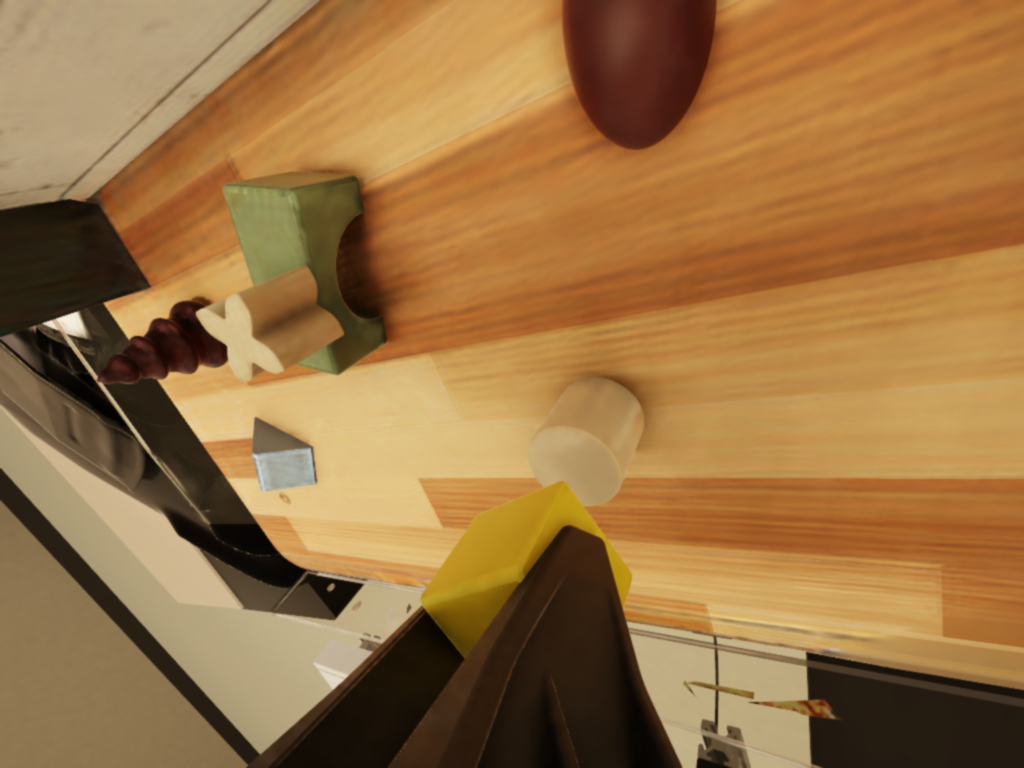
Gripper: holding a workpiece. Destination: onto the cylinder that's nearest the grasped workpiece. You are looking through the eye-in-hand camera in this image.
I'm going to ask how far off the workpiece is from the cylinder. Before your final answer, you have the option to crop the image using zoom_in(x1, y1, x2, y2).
zoom_in(400, 400, 680, 680)
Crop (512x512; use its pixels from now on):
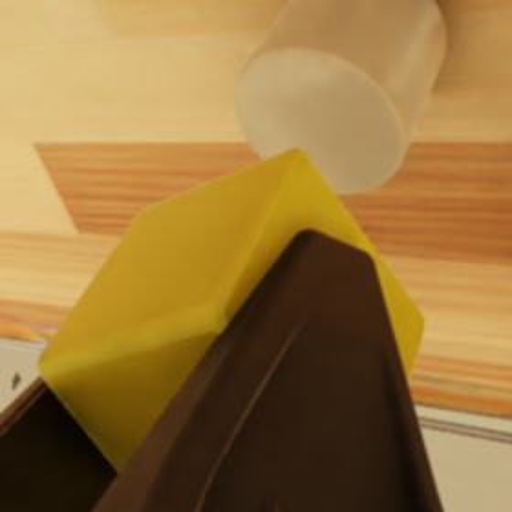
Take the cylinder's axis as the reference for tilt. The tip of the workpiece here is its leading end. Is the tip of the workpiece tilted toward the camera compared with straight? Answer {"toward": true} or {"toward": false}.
{"toward": false}
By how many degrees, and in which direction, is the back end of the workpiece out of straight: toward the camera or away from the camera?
6°, toward the camera
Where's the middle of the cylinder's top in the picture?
(314, 126)
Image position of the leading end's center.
(277, 259)
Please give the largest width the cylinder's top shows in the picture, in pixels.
185 px
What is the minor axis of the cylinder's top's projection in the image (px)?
131 px
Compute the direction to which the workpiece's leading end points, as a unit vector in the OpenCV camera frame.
[0.39, -0.41, 0.82]
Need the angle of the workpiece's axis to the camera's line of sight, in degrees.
47°
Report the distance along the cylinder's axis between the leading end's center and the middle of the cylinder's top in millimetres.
25.8 mm
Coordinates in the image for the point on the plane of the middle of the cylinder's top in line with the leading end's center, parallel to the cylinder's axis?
(337, 138)
